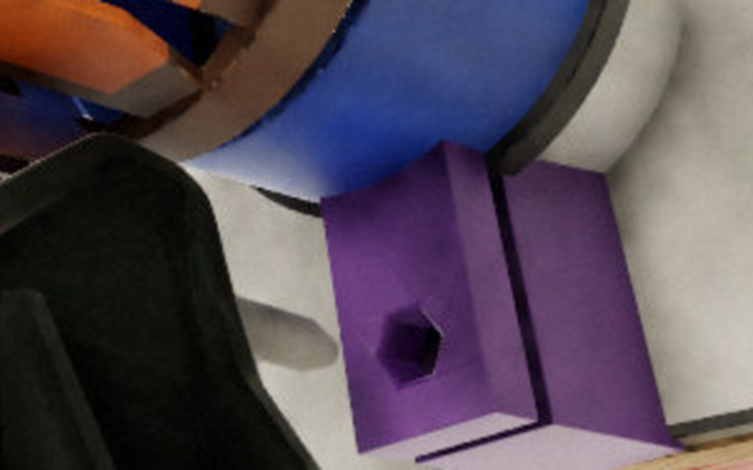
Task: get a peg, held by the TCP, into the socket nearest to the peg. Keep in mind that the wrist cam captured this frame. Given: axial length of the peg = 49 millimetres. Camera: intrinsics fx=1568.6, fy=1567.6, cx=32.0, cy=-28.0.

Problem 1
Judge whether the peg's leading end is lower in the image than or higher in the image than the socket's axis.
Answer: Lower
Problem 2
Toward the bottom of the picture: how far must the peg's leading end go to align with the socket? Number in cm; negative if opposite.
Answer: -0.27
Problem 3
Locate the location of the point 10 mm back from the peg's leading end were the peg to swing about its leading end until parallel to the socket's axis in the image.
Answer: [265, 339]
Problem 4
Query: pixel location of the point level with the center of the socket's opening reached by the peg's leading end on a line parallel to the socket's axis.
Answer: [400, 368]
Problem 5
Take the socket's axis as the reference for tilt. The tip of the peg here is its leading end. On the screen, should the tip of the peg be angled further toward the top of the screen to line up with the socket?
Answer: Yes
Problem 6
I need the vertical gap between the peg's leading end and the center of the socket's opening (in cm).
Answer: 1.11 cm
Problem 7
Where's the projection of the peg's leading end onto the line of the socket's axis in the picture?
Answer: [339, 329]
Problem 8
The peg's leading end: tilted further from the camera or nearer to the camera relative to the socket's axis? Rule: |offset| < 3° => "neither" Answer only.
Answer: Nearer
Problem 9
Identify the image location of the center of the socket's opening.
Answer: [407, 345]
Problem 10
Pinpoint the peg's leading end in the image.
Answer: [331, 353]
